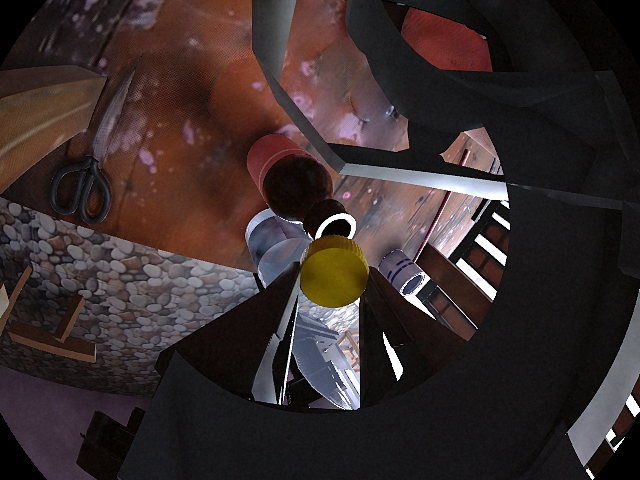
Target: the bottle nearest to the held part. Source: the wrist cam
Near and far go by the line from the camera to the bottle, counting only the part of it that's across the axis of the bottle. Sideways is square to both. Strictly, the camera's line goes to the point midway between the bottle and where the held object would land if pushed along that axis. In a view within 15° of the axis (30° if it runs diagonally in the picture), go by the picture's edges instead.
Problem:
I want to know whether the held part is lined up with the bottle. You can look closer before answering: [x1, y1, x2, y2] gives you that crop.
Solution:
[230, 170, 410, 350]
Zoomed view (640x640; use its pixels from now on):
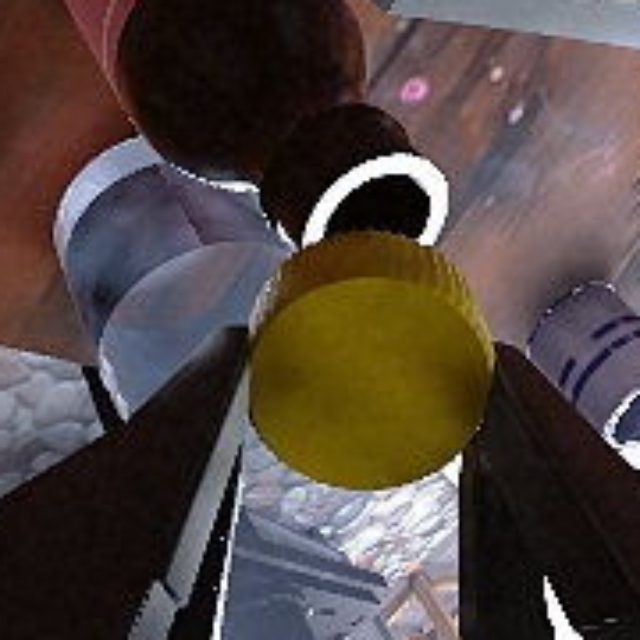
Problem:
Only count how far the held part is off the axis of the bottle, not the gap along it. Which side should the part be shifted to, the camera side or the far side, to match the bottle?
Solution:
The far side, 6.4 mm.
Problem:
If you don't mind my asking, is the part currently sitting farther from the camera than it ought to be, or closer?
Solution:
closer
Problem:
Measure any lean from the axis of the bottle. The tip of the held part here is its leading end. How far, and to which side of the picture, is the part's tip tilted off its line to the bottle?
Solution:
11° to the right
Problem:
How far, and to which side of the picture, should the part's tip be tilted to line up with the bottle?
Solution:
11° to the left
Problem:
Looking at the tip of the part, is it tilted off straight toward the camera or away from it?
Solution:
Away
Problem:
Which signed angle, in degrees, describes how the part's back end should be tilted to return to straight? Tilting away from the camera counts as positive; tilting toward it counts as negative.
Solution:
+31°
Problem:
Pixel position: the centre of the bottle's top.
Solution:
[378, 225]
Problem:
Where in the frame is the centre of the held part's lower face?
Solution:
[366, 340]
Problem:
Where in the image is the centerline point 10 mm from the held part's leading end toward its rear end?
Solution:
[368, 375]
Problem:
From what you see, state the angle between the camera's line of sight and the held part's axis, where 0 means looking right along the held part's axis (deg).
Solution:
26
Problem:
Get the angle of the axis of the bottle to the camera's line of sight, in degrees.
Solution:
47
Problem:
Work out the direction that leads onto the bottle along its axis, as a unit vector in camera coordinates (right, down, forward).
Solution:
[-0.43, -0.58, 0.69]
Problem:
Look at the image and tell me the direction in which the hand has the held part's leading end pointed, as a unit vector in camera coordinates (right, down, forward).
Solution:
[0.02, -0.34, 0.94]
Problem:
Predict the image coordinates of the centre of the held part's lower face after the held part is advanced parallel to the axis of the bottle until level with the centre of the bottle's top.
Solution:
[300, 248]
